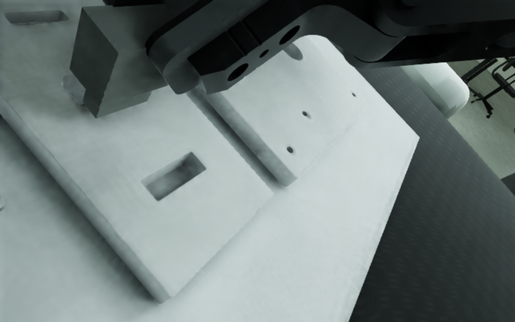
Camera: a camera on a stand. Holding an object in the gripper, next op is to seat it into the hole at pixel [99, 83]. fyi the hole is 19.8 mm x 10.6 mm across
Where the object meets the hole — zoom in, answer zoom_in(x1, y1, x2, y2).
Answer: zoom_in(0, 0, 240, 240)
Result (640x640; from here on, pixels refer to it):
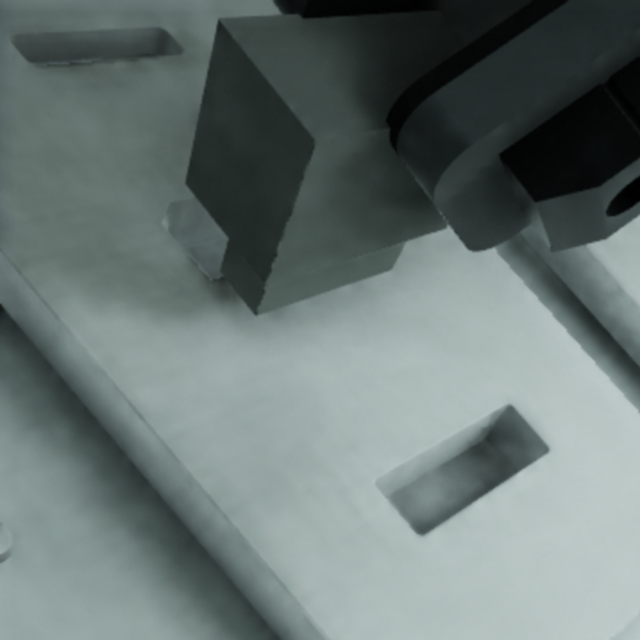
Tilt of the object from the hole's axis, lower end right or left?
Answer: Left
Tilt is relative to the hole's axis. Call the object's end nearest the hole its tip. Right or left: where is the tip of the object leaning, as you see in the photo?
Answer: left
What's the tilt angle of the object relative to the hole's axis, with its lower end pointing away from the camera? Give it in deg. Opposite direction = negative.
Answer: 3
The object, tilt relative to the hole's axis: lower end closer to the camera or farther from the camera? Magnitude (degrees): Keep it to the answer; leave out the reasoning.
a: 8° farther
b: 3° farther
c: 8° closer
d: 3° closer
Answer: b
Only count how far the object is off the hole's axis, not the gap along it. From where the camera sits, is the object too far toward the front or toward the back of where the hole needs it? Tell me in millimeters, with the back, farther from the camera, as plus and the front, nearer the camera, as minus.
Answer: -10.9 mm
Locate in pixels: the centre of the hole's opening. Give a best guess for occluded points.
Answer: (264, 221)
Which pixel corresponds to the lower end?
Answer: (306, 262)
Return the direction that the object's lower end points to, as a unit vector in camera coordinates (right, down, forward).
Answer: [-0.56, 0.47, 0.68]
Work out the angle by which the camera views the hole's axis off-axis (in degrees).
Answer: 45°
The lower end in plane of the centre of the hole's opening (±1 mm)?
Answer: No
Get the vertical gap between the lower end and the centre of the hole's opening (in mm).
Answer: 7.0 mm
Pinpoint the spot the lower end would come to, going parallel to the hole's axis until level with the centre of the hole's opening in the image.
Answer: (293, 304)
